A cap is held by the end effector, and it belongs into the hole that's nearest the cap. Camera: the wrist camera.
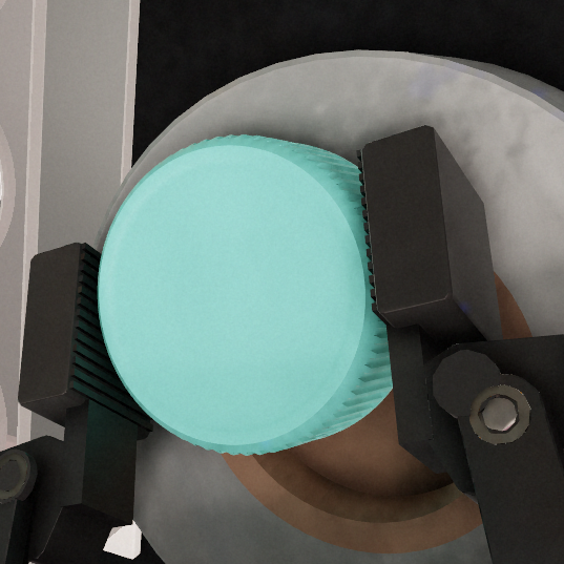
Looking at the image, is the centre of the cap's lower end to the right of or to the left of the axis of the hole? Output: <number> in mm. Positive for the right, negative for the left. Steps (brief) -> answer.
Leading end at (276, 290), hole at (354, 379)
Gap along the axis ≈ 5.9 mm
Pushed straight in, it lands at (294, 281)
Its miss has a component of 62.5 px to the left
Scale that way ≈ 8.07 px/mm
Offset = 62.5 / 8.07 = 7.7 mm
Final answer: -7.7
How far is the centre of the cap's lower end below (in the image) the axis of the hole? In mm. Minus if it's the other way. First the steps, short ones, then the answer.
Leading end at (276, 290), hole at (354, 379)
Gap along the axis ≈ 5.9 mm
Pushed straight in, it lands at (294, 281)
Its miss has a component of 91.5 px toward the top of the picture
Scale that way ≈ 8.16 px/mm
Offset = 91.5 / 8.16 = 11.2 mm
Final answer: -11.2
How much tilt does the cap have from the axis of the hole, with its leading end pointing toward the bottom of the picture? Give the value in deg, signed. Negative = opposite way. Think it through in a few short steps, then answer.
Leading end at (276, 290)
10 mm back along its center line: (238, 292)
If it were straight, that would be at (243, 308)
The difference has a component of 15.5 px toward the top of the picture
At about 9.23 px/mm, that's 15.5 / 9.23 = 1.7 mm
Its tail end leans asin(1.7 / 10) = 10° that way, so its leading end points toward the bottom of the picture
Final answer: 10
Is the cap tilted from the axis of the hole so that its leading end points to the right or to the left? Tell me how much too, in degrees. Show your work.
Leading end at (276, 290)
10 mm back along its center line: (238, 292)
If it were straight, that would be at (243, 308)
The difference has a component of 5.3 px to the left
At about 8.73 px/mm, that's 5.3 / 8.73 = 0.6 mm
Its tail end leans asin(0.6 / 10) = 3° that way, so its leading end points to the right
Final answer: Right, 3°
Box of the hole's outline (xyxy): [220, 235, 506, 522]
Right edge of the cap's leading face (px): (423, 305)
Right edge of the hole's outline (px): (507, 400)
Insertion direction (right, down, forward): [0.43, -0.10, 0.90]
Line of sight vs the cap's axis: 24°
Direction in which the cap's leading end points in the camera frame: [0.48, 0.07, 0.87]
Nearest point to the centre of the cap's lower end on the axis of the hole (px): (340, 394)
